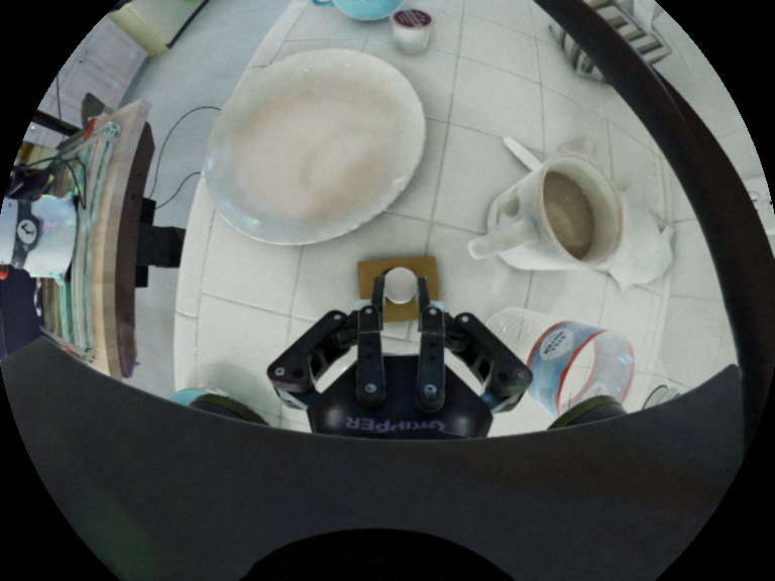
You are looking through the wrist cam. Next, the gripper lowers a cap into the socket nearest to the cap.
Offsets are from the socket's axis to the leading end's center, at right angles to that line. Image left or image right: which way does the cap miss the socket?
Image right

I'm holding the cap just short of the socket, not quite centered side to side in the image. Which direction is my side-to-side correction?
Leftward.

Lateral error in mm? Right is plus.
2.2 mm

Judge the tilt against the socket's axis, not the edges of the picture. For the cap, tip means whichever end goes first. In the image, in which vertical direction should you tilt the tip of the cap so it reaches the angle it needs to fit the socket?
Up

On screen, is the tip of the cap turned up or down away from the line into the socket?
down
